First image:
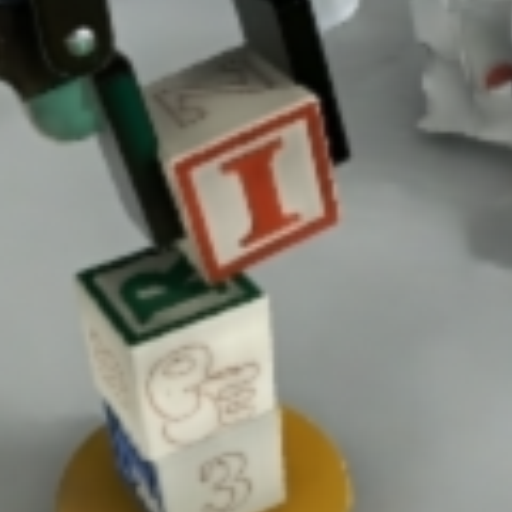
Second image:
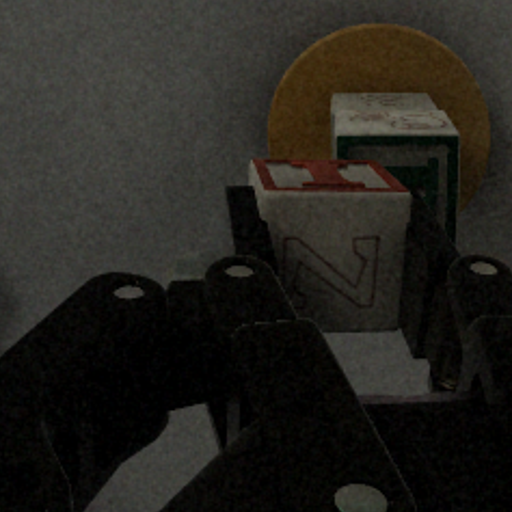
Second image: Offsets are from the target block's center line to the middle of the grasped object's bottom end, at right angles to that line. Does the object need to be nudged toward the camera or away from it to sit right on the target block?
Toward it
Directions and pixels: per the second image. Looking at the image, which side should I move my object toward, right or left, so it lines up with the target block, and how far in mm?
Right, 20.8 mm
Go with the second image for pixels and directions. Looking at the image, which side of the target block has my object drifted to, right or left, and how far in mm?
Left, 20.8 mm
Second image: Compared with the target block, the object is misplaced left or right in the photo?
Left
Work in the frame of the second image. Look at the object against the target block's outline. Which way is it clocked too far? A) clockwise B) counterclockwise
A
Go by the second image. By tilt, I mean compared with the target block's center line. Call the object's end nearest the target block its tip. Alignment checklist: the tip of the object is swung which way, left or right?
left
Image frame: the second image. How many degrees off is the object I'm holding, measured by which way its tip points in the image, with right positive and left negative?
-11.2°
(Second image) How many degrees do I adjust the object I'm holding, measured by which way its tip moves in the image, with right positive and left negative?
11.2°
